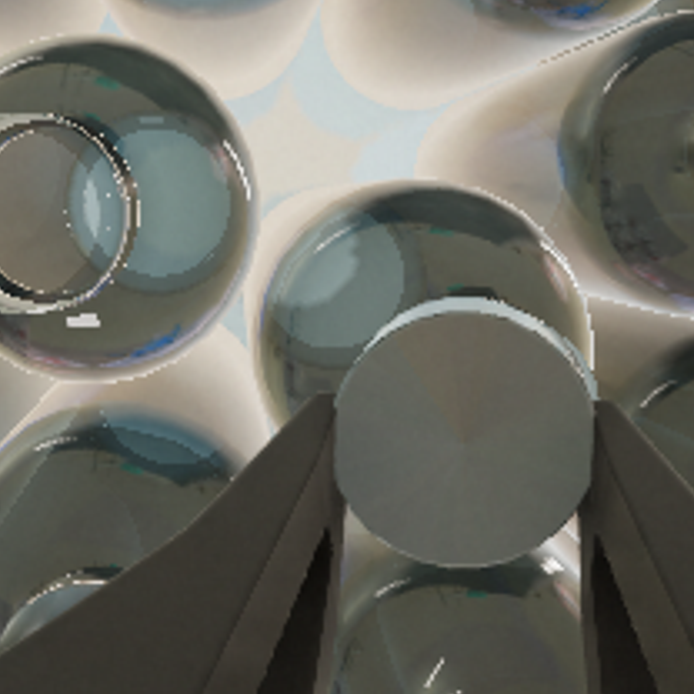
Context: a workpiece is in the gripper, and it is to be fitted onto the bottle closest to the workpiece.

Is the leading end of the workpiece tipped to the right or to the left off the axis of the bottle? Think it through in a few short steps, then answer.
Leading end at (464, 412)
10 mm back along its center line: (463, 430)
If it were straight, that would be at (485, 430)
The difference has a component of 20.8 px to the left
At about 8.92 px/mm, that's 20.8 / 8.92 = 2.3 mm
Its rear end leans asin(2.3 / 10) = 13° that way, so its leading end points to the right
So: Right

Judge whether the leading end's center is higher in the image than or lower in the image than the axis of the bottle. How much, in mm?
Higher, 2.0 mm
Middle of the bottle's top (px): (509, 414)
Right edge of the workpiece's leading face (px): (581, 410)
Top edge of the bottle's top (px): (509, 319)
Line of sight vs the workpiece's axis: 12 deg
